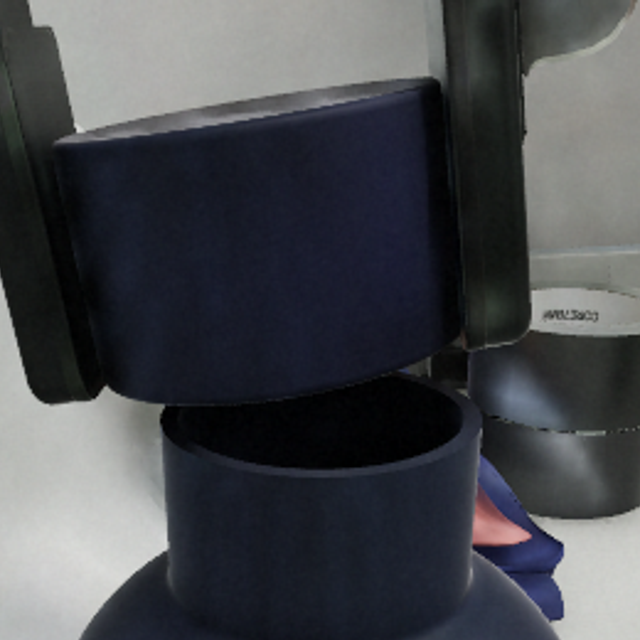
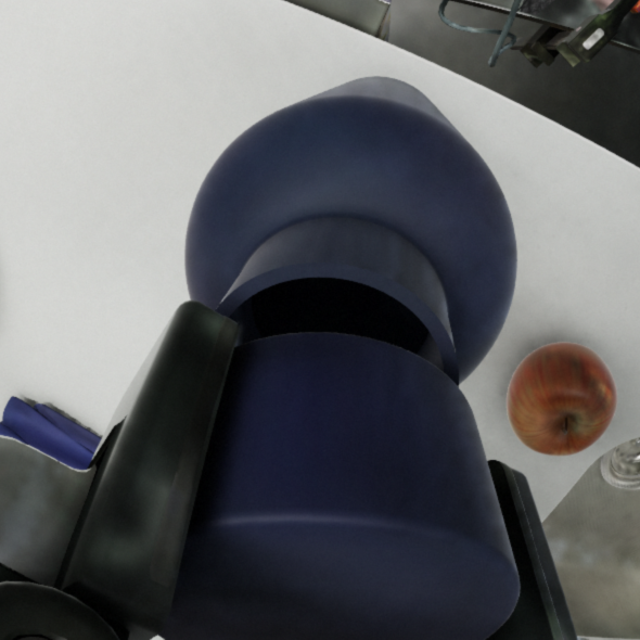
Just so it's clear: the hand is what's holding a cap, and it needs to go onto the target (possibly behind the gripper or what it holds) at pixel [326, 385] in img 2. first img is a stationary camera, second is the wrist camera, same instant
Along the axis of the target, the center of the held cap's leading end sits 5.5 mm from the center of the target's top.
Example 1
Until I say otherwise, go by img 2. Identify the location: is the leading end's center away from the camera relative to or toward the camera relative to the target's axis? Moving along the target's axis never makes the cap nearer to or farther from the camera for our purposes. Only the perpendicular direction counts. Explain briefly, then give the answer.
Img 2: leading end at (321, 452), target at (326, 385)
Img 1: leading end at (283, 349), target at (320, 412)
Let g be the gap along the axis, d the offset away from img 2's camera, and s the offset to the right in img 2
s ≈ 1.1 mm
In img 2 it looks 9.4 mm out along the axis: 0.57 g + 0.82 d - 0.01 s = 9.4
In img 1 it looks 7.3 mm out along the axis: 0.94 g + 0.3 d - 0.15 s = 7.3
Solving: g = 5.5 mm, d = 7.7 mm
=> Away

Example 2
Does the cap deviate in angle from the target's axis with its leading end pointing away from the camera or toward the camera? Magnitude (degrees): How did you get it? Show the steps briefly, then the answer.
Leading end at (321, 452)
20 mm back along its center line: (319, 578)
If it were straight, that would be at (300, 566)
The difference has a component of 9.7 px away from the camera
At about 4.93 px/mm, that's 9.7 / 4.93 = 2.0 mm
Its rear end leans asin(2.0 / 20) = 6° that way, so its leading end points toward the camera
=> Toward, 6 degrees

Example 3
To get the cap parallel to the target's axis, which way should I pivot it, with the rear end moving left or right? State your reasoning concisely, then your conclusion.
Leading end at (321, 452)
20 mm back along its center line: (319, 578)
If it were straight, that would be at (300, 566)
The difference has a component of 20.8 px right
At about 9.13 px/mm, that's 20.8 / 9.13 = 2.3 mm
Its rear end leans asin(2.3 / 20) = 7° that way, so its leading end points left
=> Left
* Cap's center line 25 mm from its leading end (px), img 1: (248, 120)
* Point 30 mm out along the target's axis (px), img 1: (323, 130)
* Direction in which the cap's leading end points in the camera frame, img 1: [0.15, 0.89, 0.44]
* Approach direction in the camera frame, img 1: [0.00, 0.88, 0.48]
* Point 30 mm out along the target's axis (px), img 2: (291, 556)
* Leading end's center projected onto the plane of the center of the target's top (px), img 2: (325, 428)
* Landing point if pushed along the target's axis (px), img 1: (284, 394)
